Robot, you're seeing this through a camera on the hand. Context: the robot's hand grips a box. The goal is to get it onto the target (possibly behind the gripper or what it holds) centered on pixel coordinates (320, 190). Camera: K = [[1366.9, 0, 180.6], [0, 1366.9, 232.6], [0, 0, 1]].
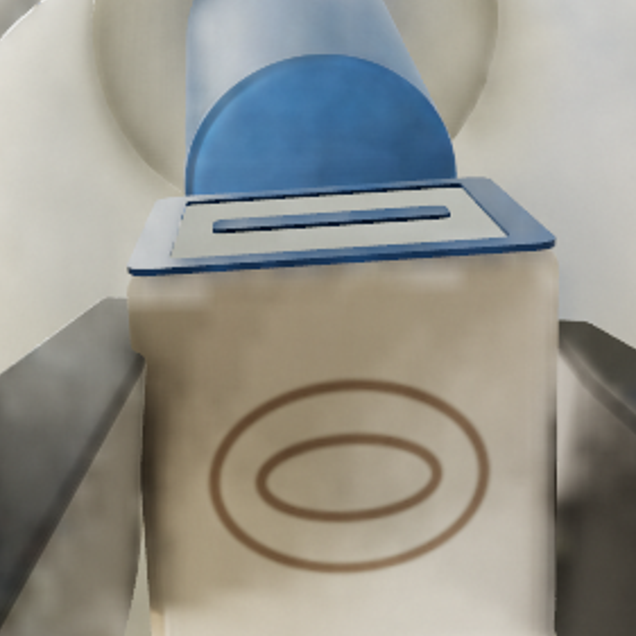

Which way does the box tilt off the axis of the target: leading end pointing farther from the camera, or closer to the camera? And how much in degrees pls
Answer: 9.6° farther
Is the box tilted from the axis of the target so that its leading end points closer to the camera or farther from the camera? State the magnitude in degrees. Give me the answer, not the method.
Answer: 9.6° farther
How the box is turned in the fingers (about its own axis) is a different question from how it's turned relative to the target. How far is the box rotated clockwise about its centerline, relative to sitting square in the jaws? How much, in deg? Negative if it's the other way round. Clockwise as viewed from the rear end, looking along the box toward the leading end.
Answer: -6.2
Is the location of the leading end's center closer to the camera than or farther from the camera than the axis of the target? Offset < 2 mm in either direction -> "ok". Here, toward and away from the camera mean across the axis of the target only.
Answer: Farther
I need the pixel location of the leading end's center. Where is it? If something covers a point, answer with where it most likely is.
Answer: [326, 351]
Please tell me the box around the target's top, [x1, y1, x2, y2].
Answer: [184, 57, 457, 312]
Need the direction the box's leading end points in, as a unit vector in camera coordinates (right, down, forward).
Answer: [0.02, -0.24, 0.97]
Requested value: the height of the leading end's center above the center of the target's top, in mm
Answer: 28.0
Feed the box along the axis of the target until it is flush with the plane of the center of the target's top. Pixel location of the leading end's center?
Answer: [303, 227]
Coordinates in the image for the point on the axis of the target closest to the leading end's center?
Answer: [348, 308]
